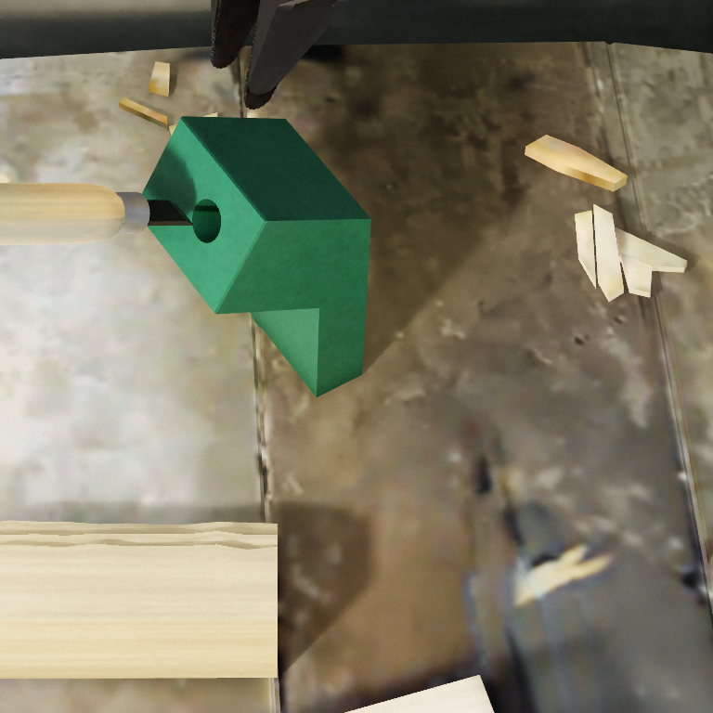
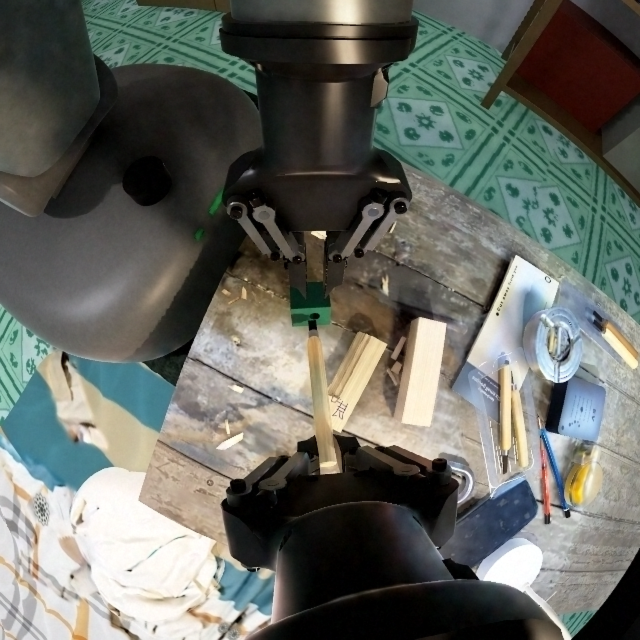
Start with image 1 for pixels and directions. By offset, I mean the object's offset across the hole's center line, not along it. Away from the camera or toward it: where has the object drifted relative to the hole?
Away from it
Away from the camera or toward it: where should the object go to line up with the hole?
Toward it
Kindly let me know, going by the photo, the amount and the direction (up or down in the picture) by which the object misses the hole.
Up, 1.6 mm
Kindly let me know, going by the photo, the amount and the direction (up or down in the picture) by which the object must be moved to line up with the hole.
Down, 1.6 mm
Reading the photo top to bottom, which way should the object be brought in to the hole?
Toward the bottom
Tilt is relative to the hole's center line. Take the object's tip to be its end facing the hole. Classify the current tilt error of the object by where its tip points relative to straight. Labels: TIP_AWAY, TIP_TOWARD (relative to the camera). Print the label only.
TIP_AWAY
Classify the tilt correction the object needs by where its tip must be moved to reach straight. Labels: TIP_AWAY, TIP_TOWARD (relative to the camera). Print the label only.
TIP_TOWARD
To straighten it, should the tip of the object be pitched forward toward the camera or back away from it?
The tip should be pitched forward toward the camera.
